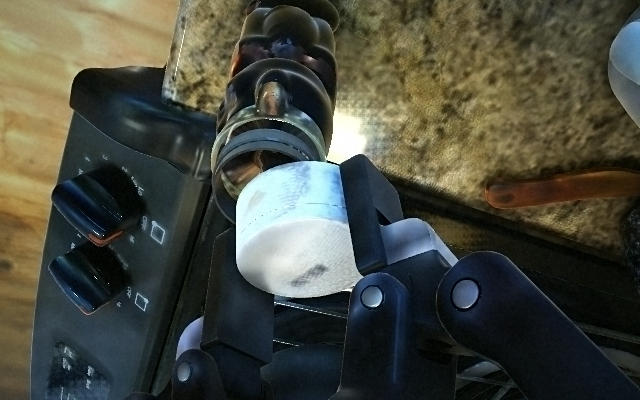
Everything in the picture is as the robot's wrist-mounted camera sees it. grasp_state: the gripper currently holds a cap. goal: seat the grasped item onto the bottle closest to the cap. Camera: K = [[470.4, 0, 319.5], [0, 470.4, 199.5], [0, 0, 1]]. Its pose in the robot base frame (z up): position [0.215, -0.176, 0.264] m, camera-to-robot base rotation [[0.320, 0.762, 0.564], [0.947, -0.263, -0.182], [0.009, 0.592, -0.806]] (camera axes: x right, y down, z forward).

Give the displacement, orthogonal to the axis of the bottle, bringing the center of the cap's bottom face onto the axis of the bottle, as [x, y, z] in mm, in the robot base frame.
[-4.6, -11.7, 0.0]
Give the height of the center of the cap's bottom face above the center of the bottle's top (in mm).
7.6 mm
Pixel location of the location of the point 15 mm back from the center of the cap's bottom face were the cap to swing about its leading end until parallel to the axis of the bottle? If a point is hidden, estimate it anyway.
(304, 242)
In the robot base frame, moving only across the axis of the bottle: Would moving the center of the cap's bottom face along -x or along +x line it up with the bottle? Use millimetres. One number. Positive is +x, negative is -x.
-4.6
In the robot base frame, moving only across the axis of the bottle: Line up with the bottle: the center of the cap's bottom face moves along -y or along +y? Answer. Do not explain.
-y
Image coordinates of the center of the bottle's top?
(265, 193)
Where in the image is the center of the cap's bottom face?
(305, 209)
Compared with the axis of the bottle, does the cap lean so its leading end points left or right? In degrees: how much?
Left, 5°
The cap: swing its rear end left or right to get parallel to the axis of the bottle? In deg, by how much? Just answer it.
Left, 5°
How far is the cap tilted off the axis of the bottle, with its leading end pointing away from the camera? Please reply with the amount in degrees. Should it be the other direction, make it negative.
-12
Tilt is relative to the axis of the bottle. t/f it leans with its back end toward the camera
false
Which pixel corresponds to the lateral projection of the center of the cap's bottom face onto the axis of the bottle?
(263, 208)
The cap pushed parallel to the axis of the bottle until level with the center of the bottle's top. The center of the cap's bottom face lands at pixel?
(305, 194)
